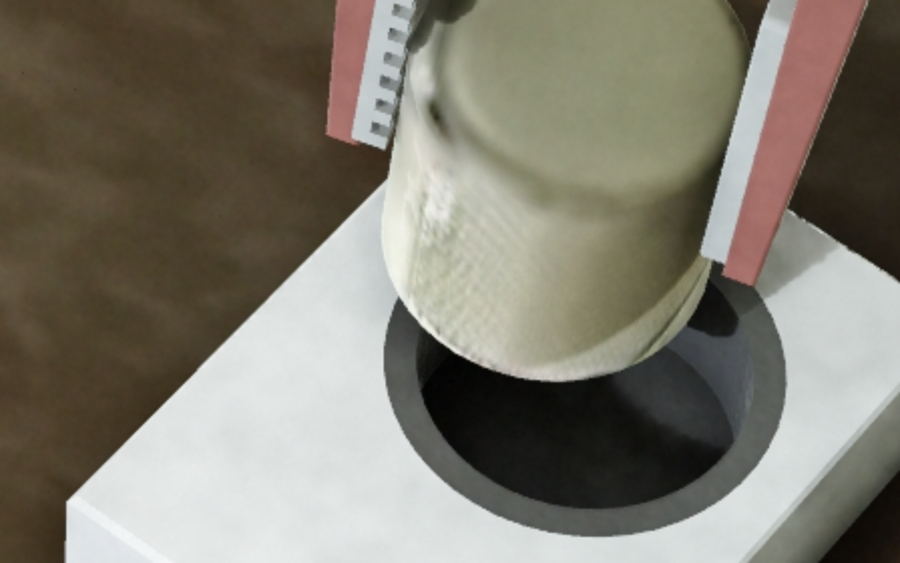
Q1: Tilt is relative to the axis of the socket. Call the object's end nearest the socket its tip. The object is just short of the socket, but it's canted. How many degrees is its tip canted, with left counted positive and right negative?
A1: +2°

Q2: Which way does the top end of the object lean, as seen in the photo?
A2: Right

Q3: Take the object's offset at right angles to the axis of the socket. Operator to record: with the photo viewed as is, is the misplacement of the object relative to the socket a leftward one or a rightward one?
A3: Leftward

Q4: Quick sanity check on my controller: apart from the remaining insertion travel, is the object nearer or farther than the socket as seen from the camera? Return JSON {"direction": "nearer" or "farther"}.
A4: {"direction": "farther"}

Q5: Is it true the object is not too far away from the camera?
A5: No

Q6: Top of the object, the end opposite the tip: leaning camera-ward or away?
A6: Camera-ward

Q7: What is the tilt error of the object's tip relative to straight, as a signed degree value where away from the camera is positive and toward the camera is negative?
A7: +3°
